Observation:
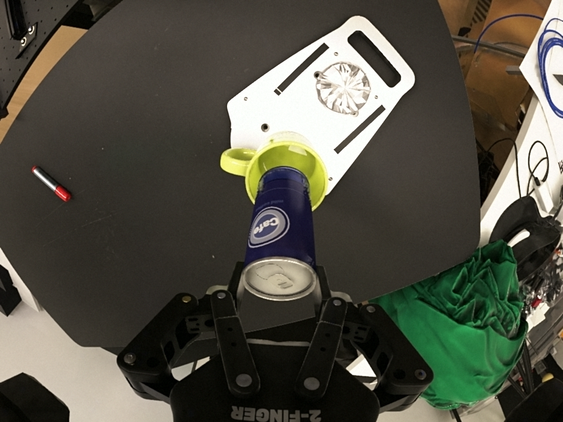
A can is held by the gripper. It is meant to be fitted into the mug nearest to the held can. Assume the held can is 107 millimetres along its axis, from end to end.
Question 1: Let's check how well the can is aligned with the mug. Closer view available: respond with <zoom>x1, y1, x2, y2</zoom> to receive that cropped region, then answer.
<zoom>160, 60, 400, 300</zoom>
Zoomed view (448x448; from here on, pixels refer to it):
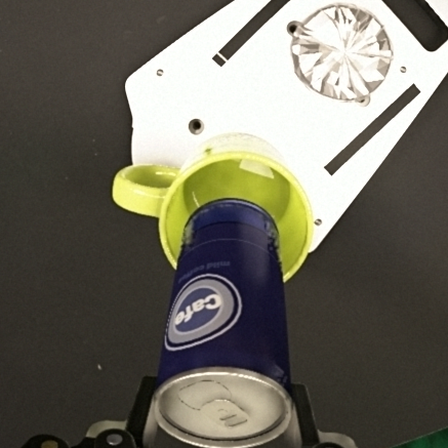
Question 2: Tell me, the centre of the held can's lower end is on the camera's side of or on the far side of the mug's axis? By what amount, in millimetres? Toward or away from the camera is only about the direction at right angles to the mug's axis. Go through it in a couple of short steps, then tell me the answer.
Leading end at (231, 238), mug at (236, 229)
Gap along the axis ≈ 14.4 mm
Pushed straight in, it lands at (231, 229)
Its miss has a component of 0.2 px away from the camera
Scale that way ≈ 1.73 px/mm
Offset = 0.2 / 1.73 = 0.1 mm
So: Far side, 0.1 mm
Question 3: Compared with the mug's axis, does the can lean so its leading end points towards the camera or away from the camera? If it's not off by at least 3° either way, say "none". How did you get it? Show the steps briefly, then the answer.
If it were straight, the can would be seen about 20° from end-on
It's seen about 36° from end-on
Its tail end leans 36 - 20 = 16° away from the camera, so its leading end points towards the camera
So: Towards
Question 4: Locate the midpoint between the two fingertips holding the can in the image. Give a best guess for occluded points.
(222, 395)
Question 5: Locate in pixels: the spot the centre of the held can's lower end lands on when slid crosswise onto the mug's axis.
(236, 238)
